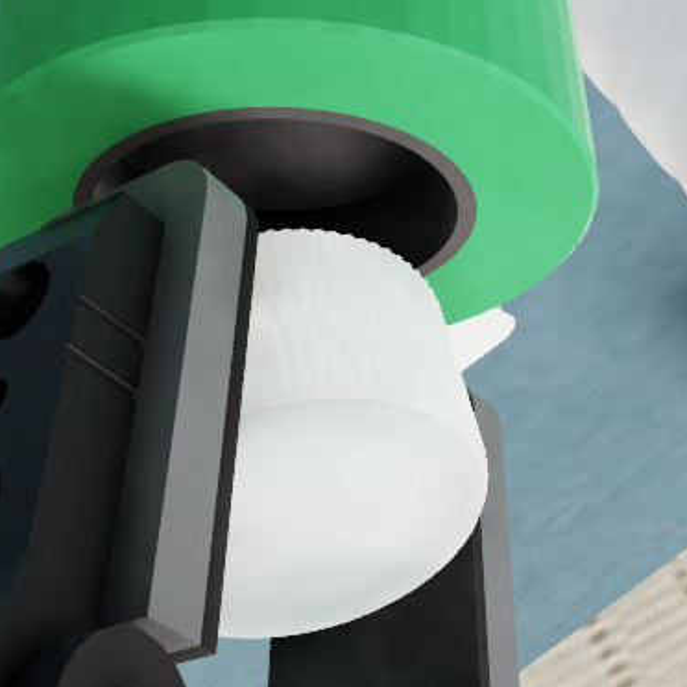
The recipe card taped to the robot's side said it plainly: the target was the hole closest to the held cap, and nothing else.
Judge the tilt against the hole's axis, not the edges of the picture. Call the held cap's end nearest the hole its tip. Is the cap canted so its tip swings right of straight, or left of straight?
Left

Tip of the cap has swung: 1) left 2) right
1

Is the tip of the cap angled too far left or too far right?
Too far left

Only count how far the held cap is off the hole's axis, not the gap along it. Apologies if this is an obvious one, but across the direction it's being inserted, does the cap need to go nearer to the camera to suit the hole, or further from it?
nearer

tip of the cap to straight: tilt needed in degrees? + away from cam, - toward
-17°

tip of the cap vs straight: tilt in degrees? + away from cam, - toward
+17°
